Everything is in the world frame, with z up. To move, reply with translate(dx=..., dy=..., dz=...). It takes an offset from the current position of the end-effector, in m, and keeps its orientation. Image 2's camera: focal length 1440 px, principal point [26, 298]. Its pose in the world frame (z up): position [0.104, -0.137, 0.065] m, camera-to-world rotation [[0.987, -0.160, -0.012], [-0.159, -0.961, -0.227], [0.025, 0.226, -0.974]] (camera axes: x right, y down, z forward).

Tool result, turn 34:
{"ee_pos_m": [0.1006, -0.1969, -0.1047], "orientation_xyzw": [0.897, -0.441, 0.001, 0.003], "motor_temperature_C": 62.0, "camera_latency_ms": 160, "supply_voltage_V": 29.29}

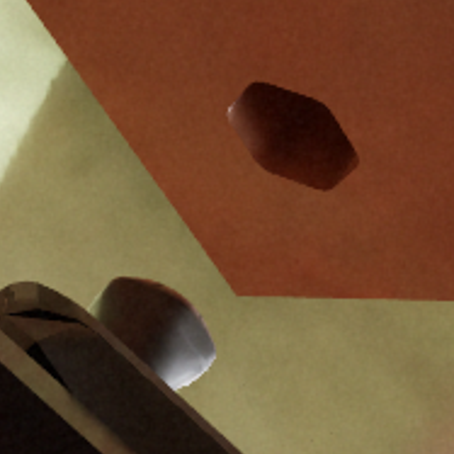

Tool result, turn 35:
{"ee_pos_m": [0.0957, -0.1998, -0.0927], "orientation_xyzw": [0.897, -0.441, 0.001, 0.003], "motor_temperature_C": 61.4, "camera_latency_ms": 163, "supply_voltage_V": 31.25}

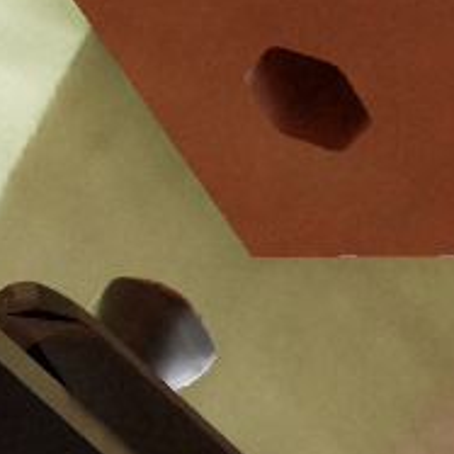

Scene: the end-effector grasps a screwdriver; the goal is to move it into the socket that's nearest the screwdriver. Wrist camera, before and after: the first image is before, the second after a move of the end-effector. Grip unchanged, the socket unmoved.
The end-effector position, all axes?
[0.0957, -0.1998, -0.0927]
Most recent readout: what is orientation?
[0.897, -0.441, 0.001, 0.003]
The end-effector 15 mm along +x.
translate(dx=0.0150, dy=0.0000, dz=0.0000)
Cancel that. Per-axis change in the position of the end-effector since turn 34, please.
[-0.0049, -0.0029, 0.0120]
